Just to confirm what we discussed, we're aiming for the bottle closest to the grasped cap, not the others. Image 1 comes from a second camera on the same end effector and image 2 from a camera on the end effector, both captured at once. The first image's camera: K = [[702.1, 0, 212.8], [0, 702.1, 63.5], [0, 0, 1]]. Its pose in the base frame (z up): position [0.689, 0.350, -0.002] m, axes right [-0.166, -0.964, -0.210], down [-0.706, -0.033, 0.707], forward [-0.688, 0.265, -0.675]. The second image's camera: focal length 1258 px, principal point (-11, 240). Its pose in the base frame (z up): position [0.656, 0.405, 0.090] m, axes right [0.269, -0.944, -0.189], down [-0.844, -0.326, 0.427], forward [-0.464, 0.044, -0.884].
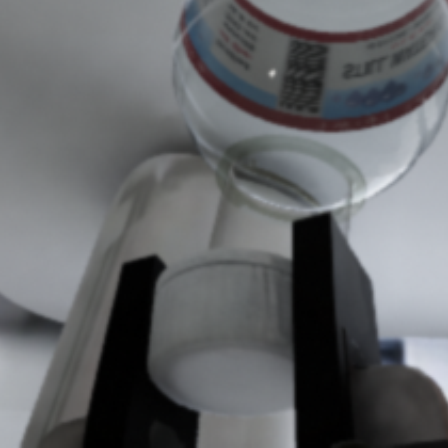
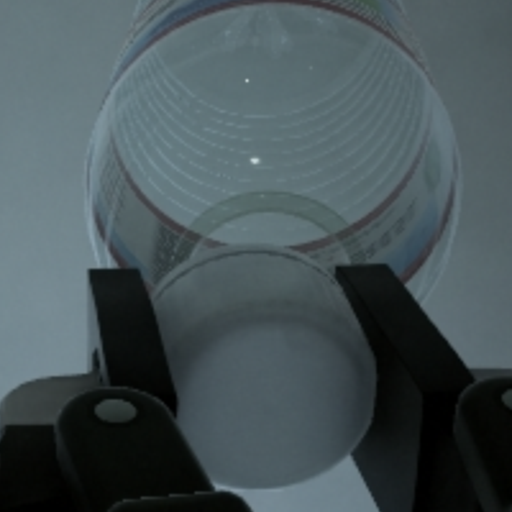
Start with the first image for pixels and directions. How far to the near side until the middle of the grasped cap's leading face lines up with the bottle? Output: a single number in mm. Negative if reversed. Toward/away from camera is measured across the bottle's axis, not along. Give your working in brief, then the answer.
The first image: leading end at (238, 296), bottle at (289, 188)
The second image: leading end at (242, 340), bottle at (268, 285)
Let g be the gap along the axis, d the offset away from the first image's camera, and s the offset to the right in the first image
s ≈ -5.5 mm
In the first image it looks 19.5 mm out along the axis: 0.83 g + 0.56 d + 0.01 s = 19.5
In the second image it looks -3.4 mm across the axis (right is positive): -0.56 d + 0.83 s = -3.4
Solving: g = 25.0 mm, d = -2.1 mm
=> -2.1
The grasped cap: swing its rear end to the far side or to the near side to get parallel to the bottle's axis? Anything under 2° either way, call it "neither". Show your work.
If it were straight, the grasped cap would be seen about 65° from end-on
It's seen about 59° from end-on
Its rear end leans 65 - 59 = 6° to the near side, so its leading end points to the far side
=> Far side
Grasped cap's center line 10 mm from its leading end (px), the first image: (236, 352)
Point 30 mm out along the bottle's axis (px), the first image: (264, 336)
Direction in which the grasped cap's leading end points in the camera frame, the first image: [0.06, -0.66, 0.75]
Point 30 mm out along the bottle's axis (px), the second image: (270, 393)
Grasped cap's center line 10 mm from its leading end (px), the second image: (256, 380)
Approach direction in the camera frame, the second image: [0.19, -0.43, 0.88]
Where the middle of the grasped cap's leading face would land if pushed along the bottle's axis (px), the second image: (244, 256)
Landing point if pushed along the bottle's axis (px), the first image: (262, 177)
